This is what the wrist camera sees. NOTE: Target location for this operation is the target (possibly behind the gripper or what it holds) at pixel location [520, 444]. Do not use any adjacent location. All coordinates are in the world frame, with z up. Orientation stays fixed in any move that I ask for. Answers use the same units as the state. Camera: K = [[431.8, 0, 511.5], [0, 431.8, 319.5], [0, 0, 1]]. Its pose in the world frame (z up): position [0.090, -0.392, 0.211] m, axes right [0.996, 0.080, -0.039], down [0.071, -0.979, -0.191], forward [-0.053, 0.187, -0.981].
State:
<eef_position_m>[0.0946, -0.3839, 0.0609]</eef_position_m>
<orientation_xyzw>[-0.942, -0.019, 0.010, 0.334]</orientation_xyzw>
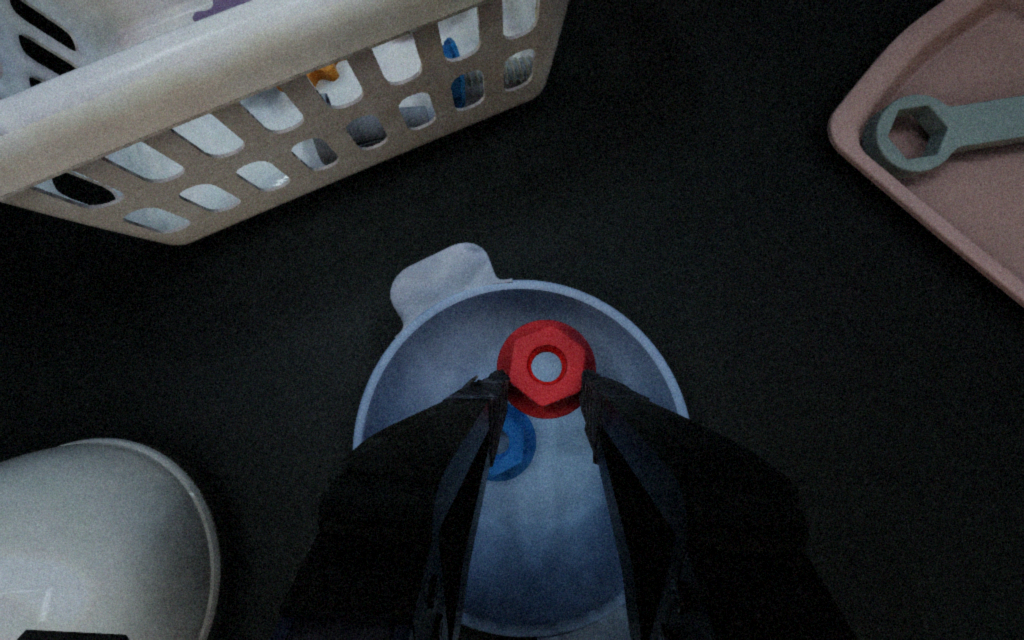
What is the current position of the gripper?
[0.0946, -0.3839, 0.0609]
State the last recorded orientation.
[-0.942, -0.019, 0.010, 0.334]
